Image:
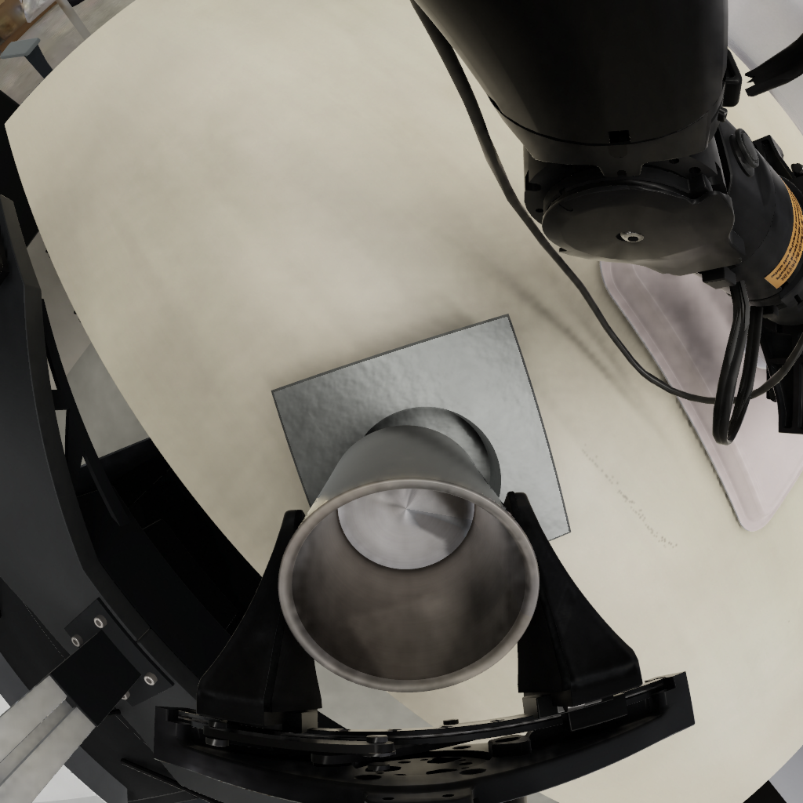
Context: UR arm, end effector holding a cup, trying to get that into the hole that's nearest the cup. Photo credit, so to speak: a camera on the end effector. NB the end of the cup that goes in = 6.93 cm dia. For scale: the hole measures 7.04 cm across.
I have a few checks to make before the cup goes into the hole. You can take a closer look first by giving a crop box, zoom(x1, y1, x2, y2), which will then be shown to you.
zoom(310, 390, 600, 680)
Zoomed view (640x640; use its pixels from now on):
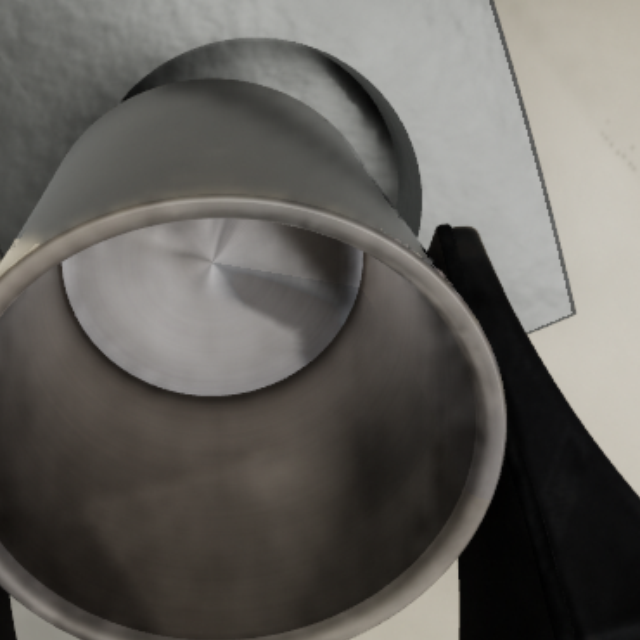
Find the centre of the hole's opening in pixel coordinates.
(254, 209)
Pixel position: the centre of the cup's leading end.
(212, 248)
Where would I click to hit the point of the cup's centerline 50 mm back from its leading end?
(216, 361)
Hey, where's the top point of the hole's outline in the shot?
(255, 37)
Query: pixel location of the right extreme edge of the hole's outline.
(422, 205)
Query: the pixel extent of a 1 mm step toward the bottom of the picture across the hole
4.7
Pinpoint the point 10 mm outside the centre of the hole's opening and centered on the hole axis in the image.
(257, 220)
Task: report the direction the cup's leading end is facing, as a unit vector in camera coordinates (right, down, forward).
[0.00, -0.10, 1.00]
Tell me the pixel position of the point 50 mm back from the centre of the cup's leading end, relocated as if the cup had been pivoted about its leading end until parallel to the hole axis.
(218, 333)
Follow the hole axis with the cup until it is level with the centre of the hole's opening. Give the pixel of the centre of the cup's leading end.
(211, 242)
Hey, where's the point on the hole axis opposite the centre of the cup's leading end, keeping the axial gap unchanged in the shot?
(255, 214)
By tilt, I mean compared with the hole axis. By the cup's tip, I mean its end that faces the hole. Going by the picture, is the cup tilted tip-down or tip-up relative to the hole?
tip-up
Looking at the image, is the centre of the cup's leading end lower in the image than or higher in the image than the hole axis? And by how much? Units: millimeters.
Lower, 7 mm
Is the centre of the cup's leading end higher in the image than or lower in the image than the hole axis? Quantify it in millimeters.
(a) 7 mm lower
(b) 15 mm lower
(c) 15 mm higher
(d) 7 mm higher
a
